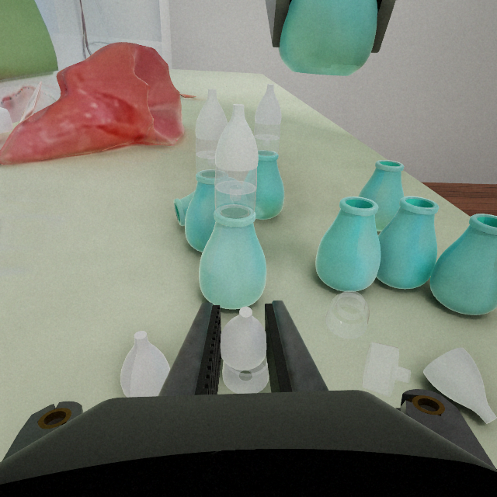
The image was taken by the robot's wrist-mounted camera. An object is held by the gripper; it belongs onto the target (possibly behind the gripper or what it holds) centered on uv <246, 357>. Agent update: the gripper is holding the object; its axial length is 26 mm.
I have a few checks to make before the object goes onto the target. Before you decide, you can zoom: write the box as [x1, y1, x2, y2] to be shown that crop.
[180, 230, 340, 390]
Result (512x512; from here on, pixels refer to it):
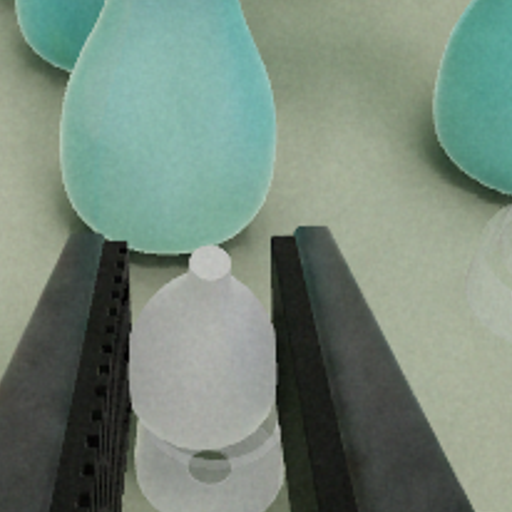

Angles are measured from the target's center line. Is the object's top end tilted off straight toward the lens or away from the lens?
Toward the lens, 16 degrees.

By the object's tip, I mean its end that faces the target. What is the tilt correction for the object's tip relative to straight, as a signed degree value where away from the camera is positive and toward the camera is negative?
-16°

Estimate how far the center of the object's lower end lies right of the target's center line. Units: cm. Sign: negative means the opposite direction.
-0.18

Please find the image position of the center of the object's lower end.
(201, 378)

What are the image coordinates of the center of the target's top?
(213, 407)

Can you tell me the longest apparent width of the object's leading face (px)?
154 px

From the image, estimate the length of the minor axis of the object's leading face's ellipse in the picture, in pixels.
140 px

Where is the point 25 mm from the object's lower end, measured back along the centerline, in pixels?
(210, 267)

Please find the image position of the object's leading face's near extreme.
(196, 451)

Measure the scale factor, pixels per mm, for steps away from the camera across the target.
5.9

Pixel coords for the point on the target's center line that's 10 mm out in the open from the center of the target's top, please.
(217, 350)

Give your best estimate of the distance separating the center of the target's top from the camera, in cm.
15.4 cm

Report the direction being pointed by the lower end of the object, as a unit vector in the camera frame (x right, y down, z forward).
[-0.05, 0.70, 0.71]

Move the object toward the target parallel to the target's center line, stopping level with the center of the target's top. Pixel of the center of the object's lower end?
(200, 404)

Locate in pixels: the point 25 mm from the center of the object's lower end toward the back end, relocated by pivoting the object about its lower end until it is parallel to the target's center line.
(210, 222)
